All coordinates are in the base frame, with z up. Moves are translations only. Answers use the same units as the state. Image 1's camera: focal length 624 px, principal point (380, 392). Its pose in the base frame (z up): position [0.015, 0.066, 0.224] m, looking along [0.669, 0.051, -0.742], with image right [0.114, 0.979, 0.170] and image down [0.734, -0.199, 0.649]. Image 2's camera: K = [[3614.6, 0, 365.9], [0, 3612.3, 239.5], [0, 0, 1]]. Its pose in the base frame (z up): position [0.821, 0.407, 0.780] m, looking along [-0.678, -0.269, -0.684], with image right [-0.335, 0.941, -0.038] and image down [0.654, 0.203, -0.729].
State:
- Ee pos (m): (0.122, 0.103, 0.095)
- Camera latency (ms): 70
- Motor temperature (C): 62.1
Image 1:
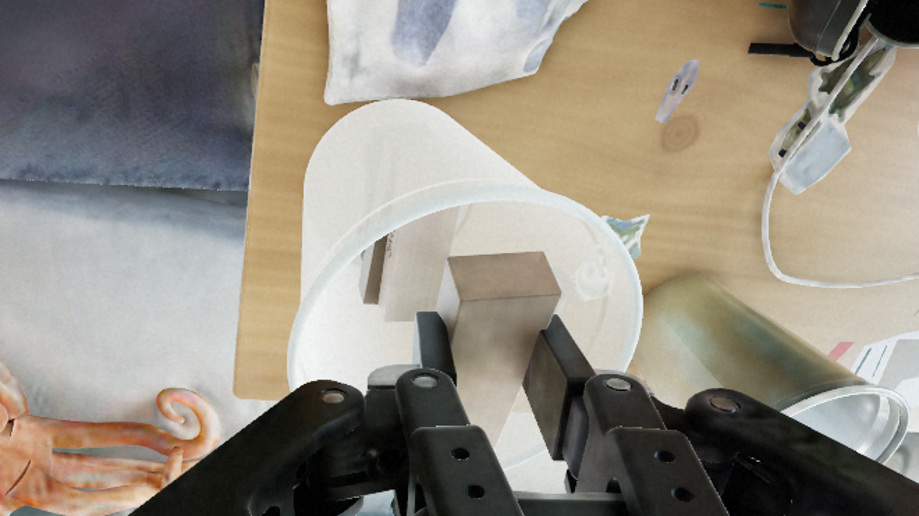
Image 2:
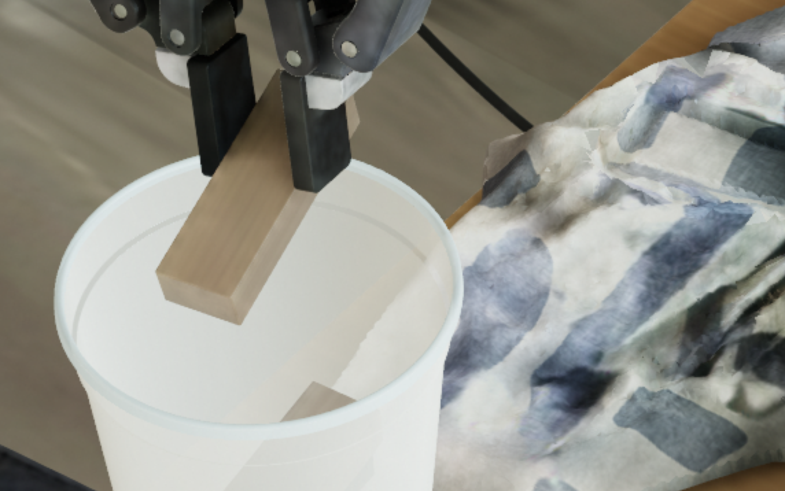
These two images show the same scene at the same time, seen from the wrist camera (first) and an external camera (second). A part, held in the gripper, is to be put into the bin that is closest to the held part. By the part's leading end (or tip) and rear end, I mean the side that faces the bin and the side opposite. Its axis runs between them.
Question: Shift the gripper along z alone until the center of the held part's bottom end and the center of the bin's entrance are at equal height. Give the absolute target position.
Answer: (0.122, 0.103, 0.083)

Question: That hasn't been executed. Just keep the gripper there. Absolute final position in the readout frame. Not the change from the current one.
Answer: (0.122, 0.103, 0.095)
